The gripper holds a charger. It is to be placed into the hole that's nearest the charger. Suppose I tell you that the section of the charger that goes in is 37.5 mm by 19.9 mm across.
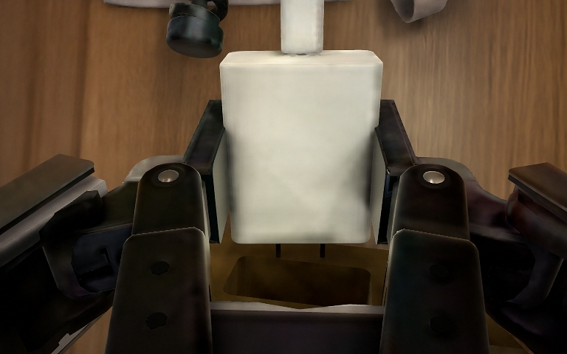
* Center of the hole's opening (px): (299, 280)
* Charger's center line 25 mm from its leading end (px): (300, 173)
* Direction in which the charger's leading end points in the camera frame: [0.01, 0.91, 0.41]
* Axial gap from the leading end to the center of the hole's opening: 4.7 mm
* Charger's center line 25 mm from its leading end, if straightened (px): (305, 170)
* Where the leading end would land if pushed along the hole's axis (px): (299, 266)

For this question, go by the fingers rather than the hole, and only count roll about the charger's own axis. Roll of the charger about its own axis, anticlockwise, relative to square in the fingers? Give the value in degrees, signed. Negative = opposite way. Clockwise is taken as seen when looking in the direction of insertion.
+1

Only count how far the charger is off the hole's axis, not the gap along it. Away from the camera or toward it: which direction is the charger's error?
Away from the camera.

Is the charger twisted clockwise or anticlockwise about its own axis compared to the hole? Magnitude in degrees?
Anticlockwise, 8 degrees

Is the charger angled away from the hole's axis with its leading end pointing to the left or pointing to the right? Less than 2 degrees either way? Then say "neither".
Right

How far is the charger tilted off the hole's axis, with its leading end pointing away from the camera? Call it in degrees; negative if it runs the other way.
+6

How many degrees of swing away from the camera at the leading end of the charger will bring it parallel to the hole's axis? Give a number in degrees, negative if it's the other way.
-6
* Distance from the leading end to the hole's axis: 7.9 mm
